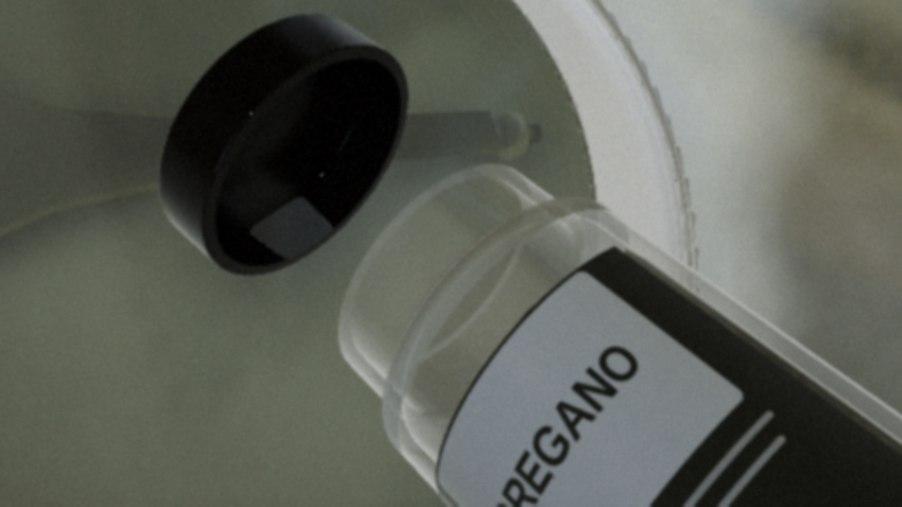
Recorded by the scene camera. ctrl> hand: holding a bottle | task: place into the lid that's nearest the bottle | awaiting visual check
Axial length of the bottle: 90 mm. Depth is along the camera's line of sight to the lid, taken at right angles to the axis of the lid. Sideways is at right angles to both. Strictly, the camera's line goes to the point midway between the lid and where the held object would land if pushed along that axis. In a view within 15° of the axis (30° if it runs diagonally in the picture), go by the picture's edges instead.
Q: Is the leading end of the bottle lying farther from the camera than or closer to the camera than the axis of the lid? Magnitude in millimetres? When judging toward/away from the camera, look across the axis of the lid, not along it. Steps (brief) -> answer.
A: Leading end at (441, 273), lid at (315, 166)
Gap along the axis ≈ 30.3 mm
Pushed straight in, it lands at (303, 163)
Its miss has a component of 10.6 px closer to the camera
Scale that way ≈ 3.24 px/mm
Offset = 10.6 / 3.24 = 3.3 mm
So: Closer, 3.3 mm
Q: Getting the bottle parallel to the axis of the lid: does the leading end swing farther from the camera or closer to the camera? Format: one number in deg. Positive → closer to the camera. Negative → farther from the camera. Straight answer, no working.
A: 10
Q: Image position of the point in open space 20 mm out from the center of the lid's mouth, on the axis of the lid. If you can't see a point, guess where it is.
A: (402, 235)
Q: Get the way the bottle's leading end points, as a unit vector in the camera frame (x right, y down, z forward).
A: [-0.66, -0.52, 0.54]
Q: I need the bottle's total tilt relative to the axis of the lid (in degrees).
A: 10°
